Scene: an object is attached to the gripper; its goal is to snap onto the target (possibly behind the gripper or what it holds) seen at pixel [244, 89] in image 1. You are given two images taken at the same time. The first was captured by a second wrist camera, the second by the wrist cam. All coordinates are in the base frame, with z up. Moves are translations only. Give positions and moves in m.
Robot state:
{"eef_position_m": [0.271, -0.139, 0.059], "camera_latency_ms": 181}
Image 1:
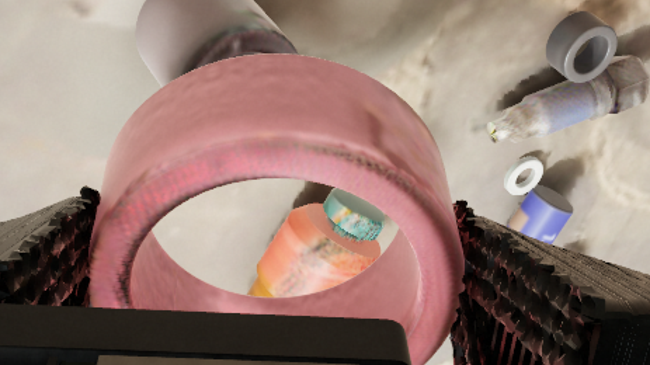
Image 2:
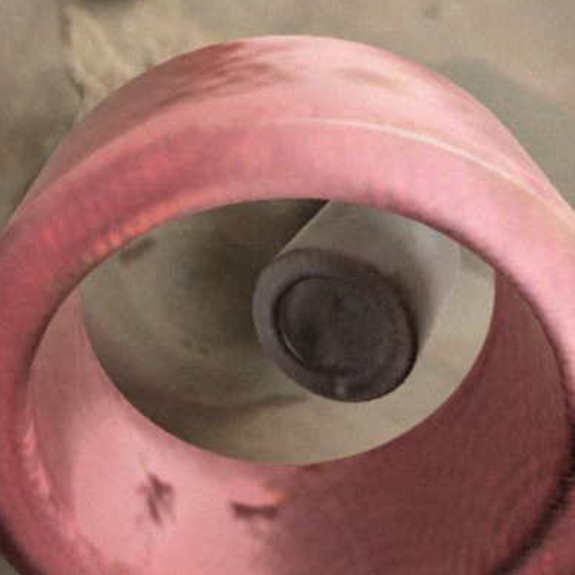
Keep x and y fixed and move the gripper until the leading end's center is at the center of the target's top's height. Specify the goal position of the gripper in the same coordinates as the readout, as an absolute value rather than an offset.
[0.271, -0.139, 0.040]
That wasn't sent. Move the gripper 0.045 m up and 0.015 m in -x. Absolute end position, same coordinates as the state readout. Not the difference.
[0.256, -0.139, 0.104]
